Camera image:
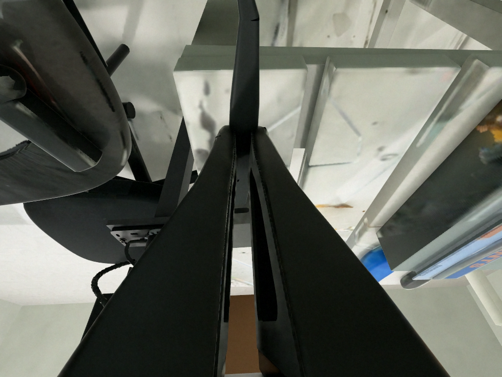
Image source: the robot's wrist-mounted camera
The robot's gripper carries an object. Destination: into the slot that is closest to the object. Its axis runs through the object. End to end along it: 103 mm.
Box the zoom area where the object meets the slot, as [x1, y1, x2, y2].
[180, 150, 280, 250]
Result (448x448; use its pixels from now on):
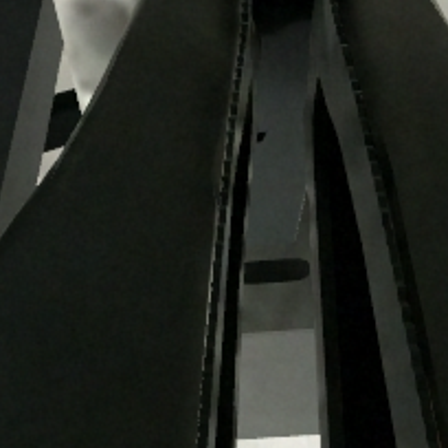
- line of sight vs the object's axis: 26.8°
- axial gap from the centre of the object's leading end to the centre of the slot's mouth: 7 mm
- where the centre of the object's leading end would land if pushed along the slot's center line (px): [273, 272]
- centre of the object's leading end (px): [266, 237]

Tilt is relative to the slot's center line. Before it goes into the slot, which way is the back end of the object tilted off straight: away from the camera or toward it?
The back end is tilted 10.6° toward the camera.

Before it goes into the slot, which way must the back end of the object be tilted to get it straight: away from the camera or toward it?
The back end must be tilted 10.6° away from the camera.

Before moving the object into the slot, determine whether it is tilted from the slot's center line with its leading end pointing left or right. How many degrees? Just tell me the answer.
left, 6.0°

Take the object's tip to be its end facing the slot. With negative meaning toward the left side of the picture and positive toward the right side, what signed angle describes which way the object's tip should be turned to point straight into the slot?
+6.0°
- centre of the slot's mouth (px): [271, 271]
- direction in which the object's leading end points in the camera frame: [-0.06, 0.51, 0.86]
